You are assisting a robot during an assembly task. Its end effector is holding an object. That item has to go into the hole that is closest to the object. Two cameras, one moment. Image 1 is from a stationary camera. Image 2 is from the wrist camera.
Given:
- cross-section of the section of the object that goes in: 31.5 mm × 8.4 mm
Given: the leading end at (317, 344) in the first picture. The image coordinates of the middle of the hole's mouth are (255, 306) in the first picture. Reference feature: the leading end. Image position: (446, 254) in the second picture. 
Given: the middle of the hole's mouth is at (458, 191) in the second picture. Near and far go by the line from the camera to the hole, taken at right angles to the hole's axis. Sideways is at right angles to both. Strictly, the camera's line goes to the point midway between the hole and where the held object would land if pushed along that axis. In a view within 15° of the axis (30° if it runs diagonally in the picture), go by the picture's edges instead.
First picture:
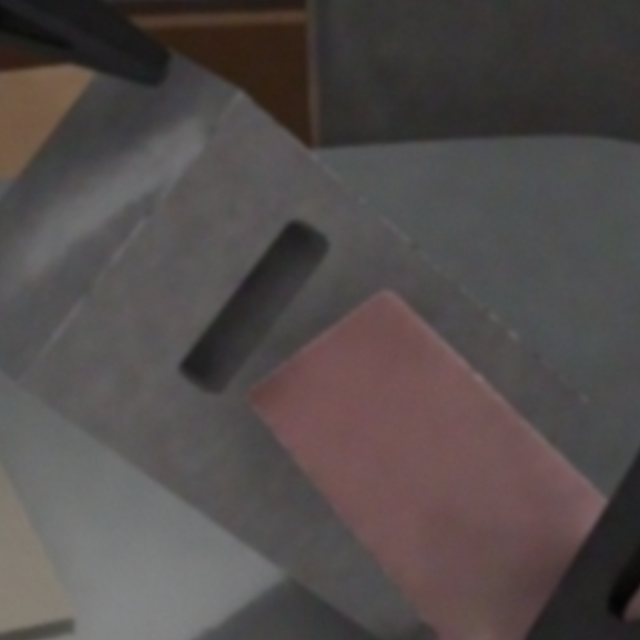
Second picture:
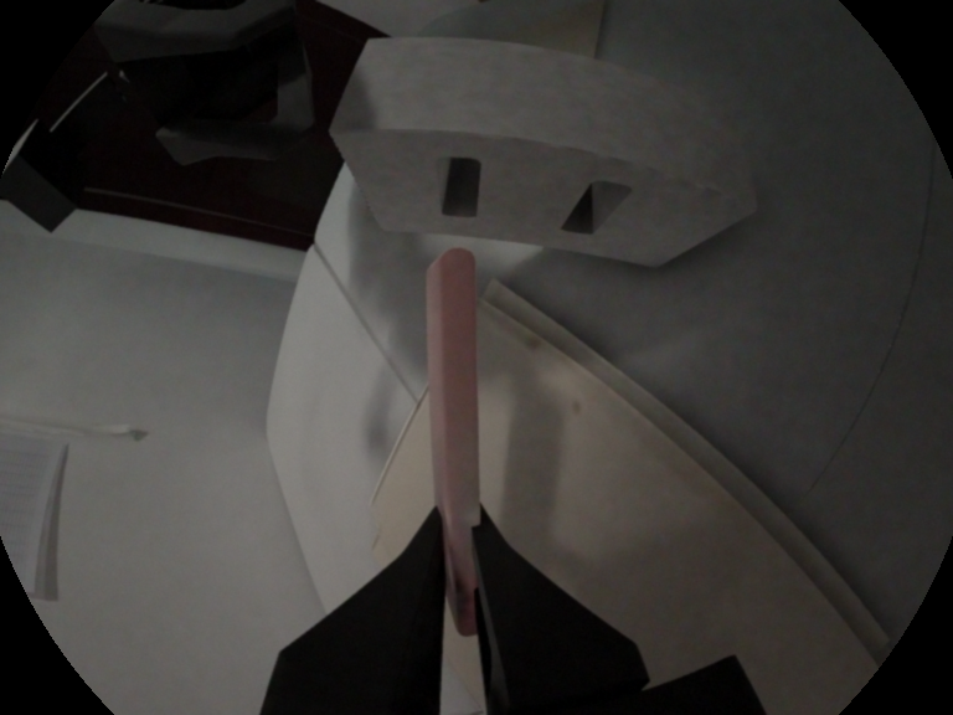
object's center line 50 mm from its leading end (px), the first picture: (479, 522)
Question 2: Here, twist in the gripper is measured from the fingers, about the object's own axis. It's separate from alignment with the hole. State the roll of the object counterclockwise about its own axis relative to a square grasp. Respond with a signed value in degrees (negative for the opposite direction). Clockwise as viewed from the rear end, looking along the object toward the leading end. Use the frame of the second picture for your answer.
-12
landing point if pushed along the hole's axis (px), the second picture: (455, 190)
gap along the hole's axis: 20.0 mm
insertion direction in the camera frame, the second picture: [0.10, -0.99, 0.05]
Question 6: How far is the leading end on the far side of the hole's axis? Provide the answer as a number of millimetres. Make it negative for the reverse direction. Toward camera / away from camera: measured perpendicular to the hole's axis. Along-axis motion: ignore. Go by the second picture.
-0.4
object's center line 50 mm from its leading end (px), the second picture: (450, 438)
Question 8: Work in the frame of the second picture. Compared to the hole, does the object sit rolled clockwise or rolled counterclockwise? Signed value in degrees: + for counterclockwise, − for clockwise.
-13
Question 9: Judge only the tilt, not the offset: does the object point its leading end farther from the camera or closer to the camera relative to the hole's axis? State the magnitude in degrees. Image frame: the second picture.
closer, 9°
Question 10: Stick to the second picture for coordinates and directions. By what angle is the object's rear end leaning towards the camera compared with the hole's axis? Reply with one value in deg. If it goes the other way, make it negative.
-9
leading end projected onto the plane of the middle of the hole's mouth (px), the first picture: (254, 302)
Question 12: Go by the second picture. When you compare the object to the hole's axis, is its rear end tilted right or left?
right
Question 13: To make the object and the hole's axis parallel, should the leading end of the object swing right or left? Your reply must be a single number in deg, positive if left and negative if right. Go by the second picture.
-8
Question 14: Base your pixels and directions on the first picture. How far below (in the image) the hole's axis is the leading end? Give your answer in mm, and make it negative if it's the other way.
-0.6
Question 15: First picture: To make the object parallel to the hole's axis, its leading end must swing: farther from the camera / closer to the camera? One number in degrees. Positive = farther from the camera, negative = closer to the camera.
6
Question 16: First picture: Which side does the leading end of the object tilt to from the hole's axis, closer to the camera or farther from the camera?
closer
